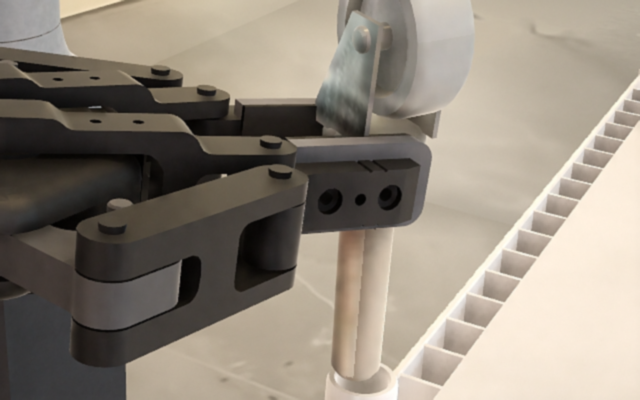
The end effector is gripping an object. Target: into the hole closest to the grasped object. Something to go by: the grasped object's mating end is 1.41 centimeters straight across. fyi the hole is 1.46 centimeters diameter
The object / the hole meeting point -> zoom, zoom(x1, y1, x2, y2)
zoom(220, 120, 500, 400)
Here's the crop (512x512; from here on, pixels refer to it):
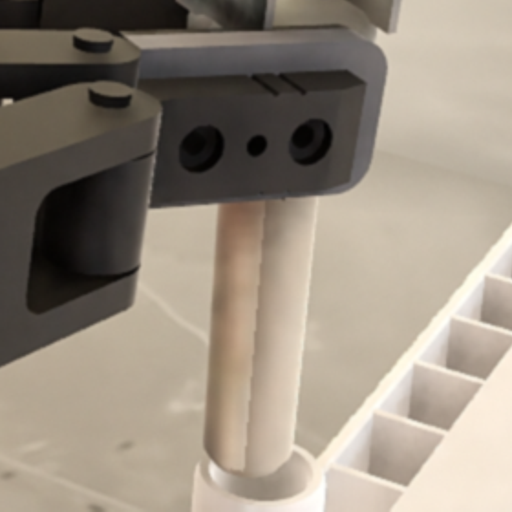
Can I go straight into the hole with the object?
No. Move the object 2.6 mm right and 2.0 mm to the far side. Then guide it straight in.
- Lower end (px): x=244, y=459
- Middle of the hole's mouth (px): x=260, y=470
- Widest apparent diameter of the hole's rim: 99 px
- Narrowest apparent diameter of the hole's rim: 56 px
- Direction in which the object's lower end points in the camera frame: [-0.06, 0.90, 0.42]
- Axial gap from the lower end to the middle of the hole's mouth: 3.1 mm
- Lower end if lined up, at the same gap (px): x=262, y=453
